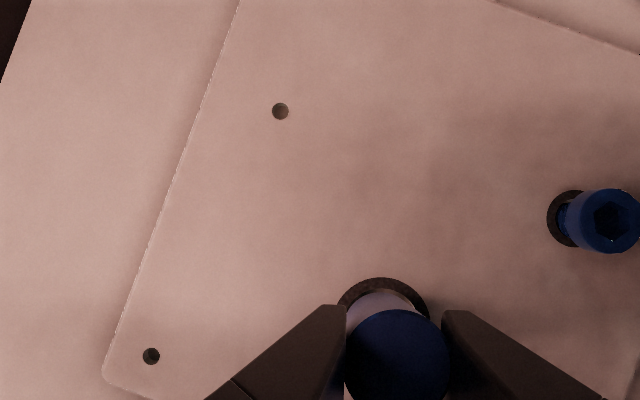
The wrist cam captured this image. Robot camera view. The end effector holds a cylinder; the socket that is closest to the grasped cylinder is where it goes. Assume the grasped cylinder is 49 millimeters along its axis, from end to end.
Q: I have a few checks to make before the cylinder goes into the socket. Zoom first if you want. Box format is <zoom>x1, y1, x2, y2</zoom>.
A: <zoom>270, 210, 460, 400</zoom>
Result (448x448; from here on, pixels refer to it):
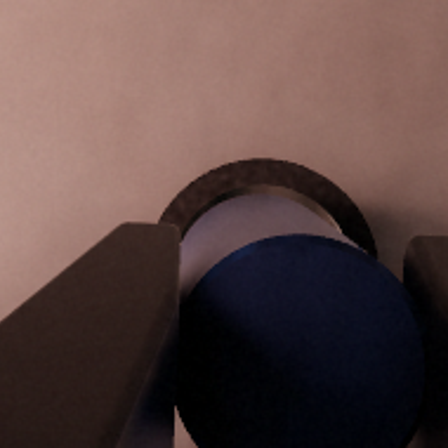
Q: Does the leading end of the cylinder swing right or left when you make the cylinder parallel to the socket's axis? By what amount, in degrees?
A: left, 1 degree
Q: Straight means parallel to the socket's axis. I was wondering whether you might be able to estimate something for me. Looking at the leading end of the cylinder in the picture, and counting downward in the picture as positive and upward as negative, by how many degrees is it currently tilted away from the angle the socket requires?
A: +4°
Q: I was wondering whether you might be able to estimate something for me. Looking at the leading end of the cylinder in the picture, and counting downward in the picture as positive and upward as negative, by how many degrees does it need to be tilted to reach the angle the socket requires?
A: -4°
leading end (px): (259, 281)
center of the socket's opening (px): (262, 276)
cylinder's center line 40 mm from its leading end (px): (292, 344)
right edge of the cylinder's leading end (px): (347, 281)
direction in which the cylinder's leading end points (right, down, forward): [0.04, 0.09, 1.00]
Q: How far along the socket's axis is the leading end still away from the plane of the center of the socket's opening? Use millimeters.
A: Unclear when looking along the axis: probably 0 to 13 mm. A side view would help.
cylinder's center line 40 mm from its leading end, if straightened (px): (307, 386)
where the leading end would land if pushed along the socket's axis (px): (257, 275)
